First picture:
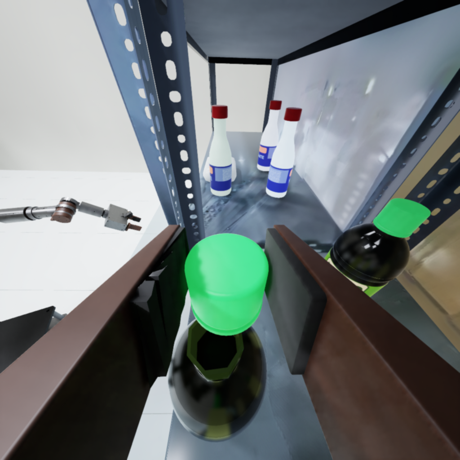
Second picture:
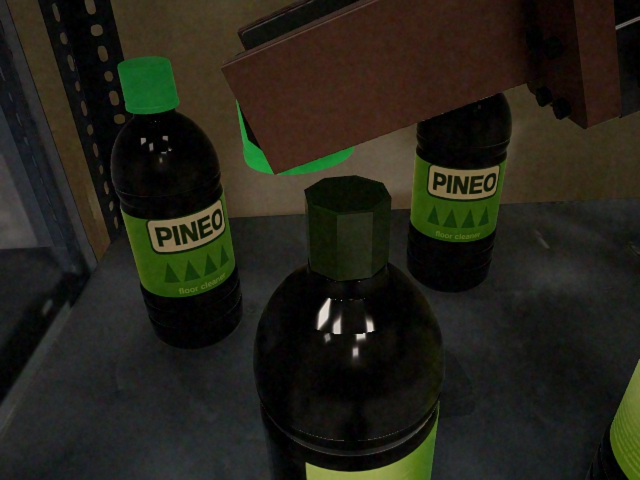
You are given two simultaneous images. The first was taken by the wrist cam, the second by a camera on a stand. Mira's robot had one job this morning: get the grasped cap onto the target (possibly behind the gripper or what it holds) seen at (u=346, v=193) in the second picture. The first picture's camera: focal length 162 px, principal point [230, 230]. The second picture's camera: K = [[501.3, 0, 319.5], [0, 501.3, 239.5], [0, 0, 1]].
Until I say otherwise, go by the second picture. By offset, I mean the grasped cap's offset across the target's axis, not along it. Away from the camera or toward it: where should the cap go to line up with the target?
Toward it

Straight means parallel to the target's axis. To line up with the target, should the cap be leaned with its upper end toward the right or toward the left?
Its upper end should be leaned toward the right.

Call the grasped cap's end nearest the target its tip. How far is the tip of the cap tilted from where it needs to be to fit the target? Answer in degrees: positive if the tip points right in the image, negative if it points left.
+3°

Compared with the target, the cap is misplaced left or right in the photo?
Left
